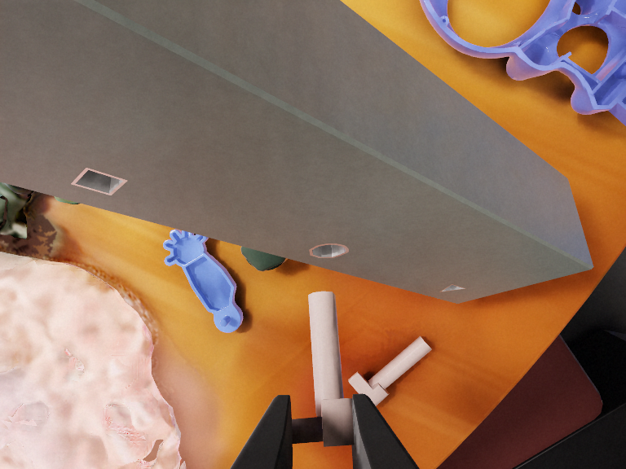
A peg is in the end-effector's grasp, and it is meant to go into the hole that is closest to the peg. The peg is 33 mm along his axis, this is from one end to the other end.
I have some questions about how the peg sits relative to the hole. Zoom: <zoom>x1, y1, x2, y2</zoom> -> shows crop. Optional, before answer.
<zoom>170, 170, 450, 450</zoom>
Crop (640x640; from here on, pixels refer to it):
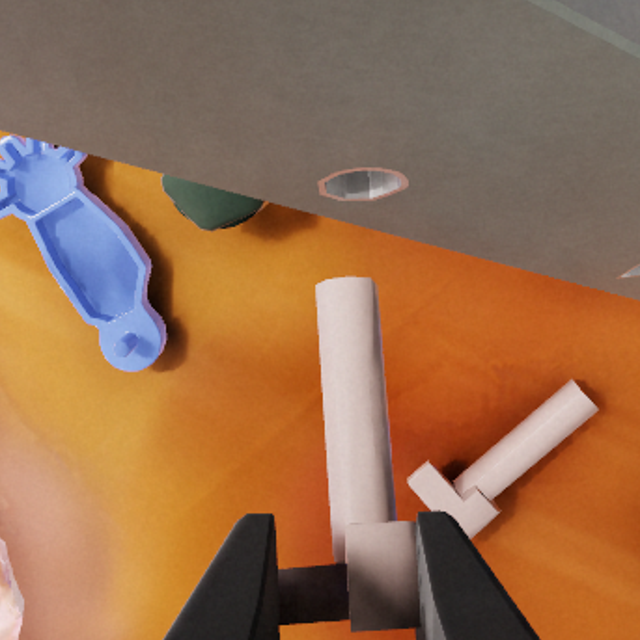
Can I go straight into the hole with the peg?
No. Shift the peg 2.3 mm to the right and 3.5 mm toward the viewer. Then push it straight in.
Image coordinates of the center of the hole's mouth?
(362, 185)
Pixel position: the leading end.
(346, 285)
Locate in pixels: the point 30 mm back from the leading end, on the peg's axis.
(368, 600)
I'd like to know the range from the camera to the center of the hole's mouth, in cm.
11.6 cm
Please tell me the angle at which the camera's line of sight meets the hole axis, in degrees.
69.0°
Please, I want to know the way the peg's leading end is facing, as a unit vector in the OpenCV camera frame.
[-0.06, -0.92, 0.39]
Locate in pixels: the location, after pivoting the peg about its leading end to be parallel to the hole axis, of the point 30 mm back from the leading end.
(365, 600)
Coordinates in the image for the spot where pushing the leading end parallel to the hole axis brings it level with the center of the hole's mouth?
(340, 198)
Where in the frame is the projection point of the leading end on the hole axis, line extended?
(368, 274)
